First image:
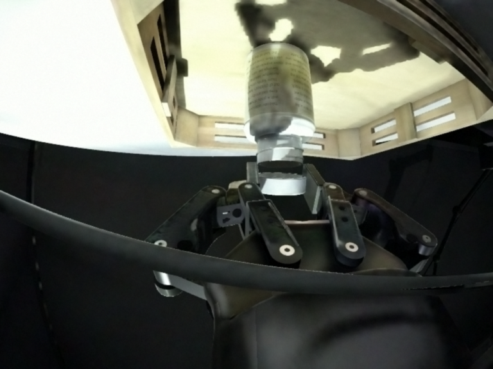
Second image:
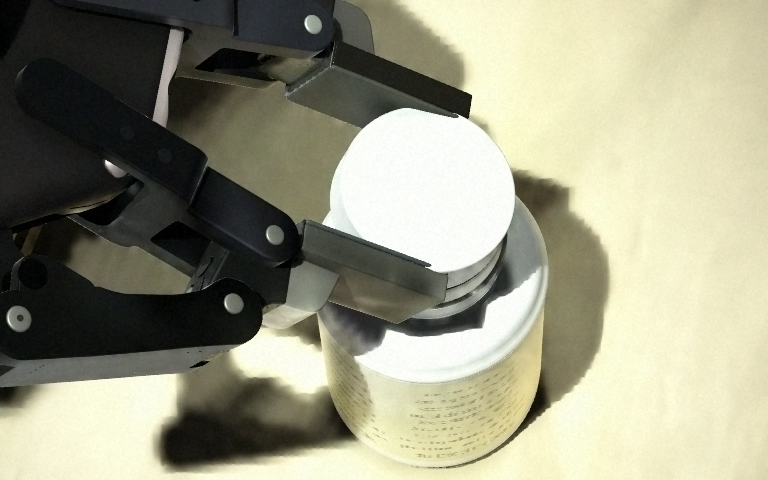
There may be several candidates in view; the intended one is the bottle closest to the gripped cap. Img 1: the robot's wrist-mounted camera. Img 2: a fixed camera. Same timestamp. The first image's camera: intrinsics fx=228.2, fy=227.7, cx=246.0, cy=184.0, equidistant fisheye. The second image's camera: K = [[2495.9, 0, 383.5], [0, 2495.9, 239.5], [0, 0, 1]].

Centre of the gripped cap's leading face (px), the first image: (280, 175)
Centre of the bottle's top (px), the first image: (280, 164)
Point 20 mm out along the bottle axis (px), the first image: (280, 190)
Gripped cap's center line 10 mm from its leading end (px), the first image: (279, 188)
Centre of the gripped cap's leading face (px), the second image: (418, 206)
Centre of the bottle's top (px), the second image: (426, 222)
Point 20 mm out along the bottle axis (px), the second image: (425, 185)
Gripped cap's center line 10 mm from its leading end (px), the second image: (427, 189)
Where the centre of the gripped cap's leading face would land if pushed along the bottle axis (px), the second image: (418, 222)
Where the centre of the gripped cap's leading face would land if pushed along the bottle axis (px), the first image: (280, 164)

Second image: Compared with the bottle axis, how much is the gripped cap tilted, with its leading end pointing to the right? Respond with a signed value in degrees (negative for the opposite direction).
-14

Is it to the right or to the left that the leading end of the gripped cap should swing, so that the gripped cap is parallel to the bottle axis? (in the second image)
Right

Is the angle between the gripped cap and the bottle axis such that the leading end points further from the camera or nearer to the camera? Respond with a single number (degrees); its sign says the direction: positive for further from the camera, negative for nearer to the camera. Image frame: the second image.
3

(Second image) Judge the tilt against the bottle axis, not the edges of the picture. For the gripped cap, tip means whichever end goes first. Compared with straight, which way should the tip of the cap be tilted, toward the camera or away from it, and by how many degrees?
Toward the camera, 3°

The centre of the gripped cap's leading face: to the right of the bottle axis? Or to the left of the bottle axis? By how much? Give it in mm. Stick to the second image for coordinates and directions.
Left, 1.8 mm

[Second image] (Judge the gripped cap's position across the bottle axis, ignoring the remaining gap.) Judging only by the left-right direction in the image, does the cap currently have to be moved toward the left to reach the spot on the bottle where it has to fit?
No
